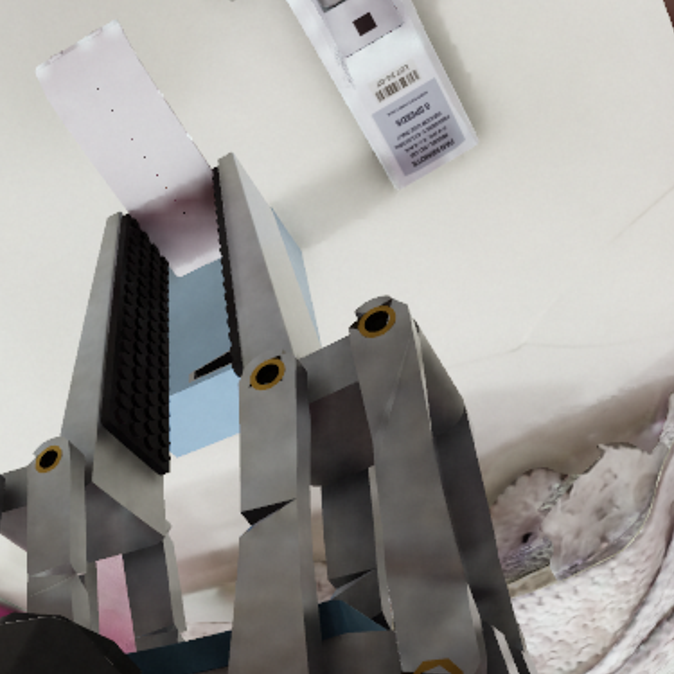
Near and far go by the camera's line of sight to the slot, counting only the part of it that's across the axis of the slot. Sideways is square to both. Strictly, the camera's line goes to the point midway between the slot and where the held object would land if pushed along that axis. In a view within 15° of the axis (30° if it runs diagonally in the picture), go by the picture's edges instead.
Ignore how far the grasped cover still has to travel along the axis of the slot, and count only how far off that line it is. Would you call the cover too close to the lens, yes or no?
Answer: Yes

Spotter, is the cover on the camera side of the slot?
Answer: Yes

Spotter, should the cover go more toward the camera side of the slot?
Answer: No

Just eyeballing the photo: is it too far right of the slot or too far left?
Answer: It's too far right.

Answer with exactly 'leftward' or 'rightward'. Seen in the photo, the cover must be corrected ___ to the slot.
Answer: leftward
